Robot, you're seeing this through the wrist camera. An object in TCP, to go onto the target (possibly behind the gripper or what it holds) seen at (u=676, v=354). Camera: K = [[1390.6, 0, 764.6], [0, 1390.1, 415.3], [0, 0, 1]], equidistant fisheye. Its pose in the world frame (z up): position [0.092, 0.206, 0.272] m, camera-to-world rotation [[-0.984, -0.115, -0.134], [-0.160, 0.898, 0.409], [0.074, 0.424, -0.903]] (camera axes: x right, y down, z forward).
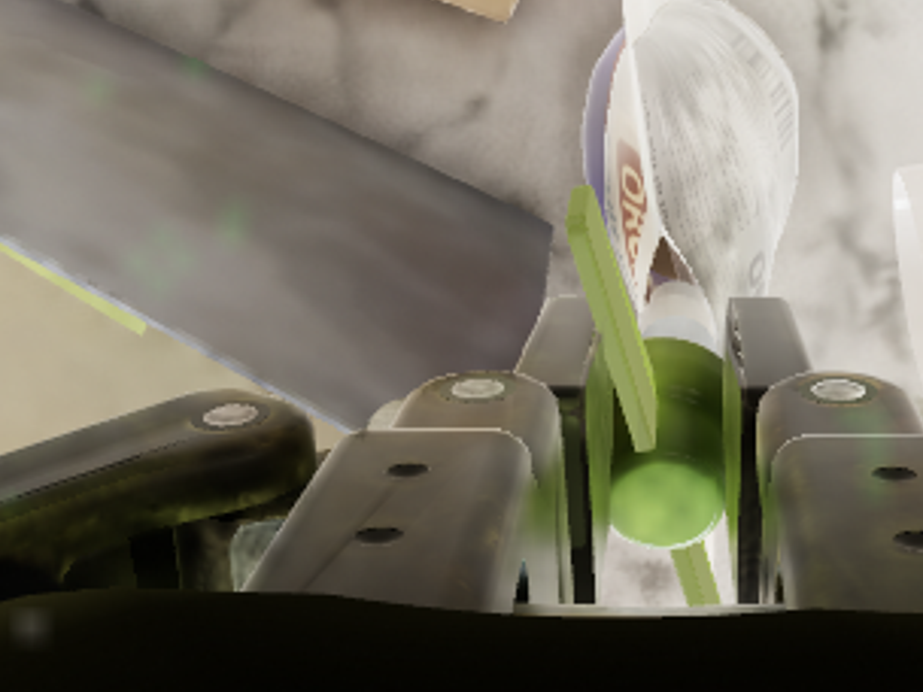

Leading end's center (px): (663,392)
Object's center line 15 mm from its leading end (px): (661,473)
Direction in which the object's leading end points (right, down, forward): [-0.04, -0.58, 0.82]
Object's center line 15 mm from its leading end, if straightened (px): (664,451)
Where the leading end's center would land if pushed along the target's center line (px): (662,355)
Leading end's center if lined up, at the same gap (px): (677,390)
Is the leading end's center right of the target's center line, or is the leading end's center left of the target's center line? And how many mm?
1.6 mm left
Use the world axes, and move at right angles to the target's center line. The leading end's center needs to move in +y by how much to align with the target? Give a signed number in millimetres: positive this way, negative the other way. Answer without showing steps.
-0.5
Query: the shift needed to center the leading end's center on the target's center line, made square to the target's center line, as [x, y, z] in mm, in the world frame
[-1.6, -0.5, 0.0]
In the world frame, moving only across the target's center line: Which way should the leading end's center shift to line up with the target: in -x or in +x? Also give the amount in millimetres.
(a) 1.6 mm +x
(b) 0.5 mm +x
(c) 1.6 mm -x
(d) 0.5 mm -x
c
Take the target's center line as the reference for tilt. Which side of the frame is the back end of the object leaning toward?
Left
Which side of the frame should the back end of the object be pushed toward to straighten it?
Right
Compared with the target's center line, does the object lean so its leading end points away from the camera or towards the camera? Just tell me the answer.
Towards
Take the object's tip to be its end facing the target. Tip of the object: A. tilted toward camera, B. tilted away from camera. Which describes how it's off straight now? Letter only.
A
